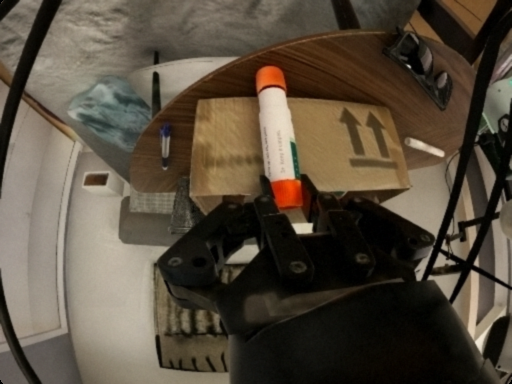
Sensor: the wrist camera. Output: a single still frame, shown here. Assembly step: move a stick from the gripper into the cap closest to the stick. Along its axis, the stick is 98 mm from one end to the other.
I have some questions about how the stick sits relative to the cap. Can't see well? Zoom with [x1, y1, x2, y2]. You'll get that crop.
[190, 50, 340, 200]
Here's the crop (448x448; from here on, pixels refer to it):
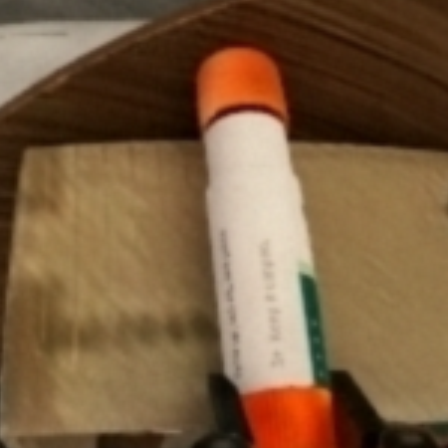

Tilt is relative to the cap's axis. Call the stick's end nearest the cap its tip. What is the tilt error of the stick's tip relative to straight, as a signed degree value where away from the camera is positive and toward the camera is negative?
-6°

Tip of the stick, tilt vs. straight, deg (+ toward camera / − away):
6°

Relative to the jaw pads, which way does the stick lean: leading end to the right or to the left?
Left

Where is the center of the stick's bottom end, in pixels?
[245, 136]

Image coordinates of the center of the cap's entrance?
[245, 131]

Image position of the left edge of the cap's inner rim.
[204, 136]

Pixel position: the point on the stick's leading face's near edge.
[241, 112]

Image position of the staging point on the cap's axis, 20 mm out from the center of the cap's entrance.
[251, 183]

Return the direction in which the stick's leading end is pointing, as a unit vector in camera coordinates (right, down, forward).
[-0.09, -0.98, 0.18]

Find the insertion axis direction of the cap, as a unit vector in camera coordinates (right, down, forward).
[-0.06, -0.96, 0.28]

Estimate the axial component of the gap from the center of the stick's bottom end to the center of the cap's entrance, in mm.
2 mm

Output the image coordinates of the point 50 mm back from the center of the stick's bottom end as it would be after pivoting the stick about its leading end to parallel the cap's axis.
[262, 281]

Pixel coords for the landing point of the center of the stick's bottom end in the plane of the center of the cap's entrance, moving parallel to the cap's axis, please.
[244, 131]
